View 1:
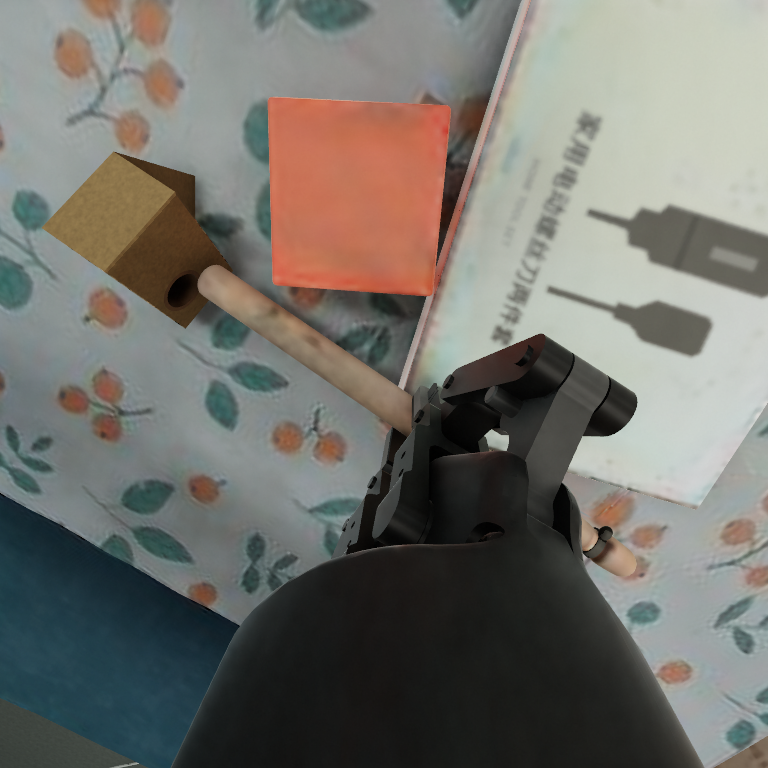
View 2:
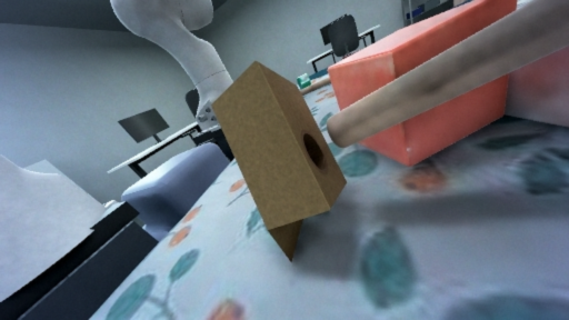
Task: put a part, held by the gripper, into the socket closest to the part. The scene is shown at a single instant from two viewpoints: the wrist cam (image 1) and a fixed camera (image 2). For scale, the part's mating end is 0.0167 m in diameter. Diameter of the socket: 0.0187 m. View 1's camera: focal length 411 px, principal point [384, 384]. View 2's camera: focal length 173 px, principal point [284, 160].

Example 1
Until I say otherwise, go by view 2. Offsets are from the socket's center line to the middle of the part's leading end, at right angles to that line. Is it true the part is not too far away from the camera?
No
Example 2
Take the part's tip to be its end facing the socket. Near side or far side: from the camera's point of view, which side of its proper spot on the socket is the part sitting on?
Far side
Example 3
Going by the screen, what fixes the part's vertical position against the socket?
Bring it lower
